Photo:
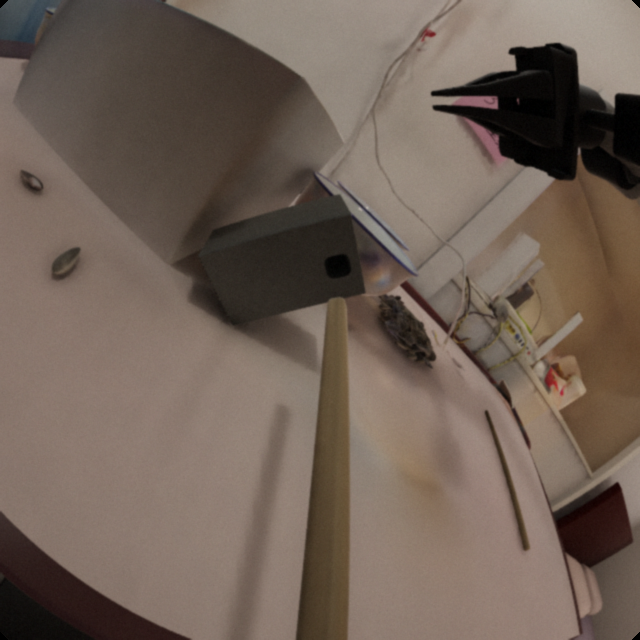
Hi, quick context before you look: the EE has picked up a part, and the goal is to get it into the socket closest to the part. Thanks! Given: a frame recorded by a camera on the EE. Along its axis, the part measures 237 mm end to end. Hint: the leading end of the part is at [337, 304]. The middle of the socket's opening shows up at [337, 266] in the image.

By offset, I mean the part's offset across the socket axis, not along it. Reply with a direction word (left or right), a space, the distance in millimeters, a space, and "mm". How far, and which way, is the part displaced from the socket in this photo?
left 4.1 mm

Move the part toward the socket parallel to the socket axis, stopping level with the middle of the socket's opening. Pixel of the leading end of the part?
[328, 264]

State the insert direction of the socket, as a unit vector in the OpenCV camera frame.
[-0.08, -0.62, 0.78]

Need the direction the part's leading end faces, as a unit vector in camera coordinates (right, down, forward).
[0.06, -0.50, 0.86]

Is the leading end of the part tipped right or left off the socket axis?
right

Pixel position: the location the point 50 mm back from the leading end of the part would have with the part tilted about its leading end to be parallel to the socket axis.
[361, 418]

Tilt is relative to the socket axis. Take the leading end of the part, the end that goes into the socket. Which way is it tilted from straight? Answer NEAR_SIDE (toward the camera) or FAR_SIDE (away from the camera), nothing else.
FAR_SIDE

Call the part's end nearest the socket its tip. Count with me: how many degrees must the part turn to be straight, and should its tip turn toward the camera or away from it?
10 degrees, toward the camera.

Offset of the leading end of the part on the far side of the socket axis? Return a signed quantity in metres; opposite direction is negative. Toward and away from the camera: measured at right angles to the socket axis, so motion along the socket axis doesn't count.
-0.0026

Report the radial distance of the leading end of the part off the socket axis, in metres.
0.0048 m
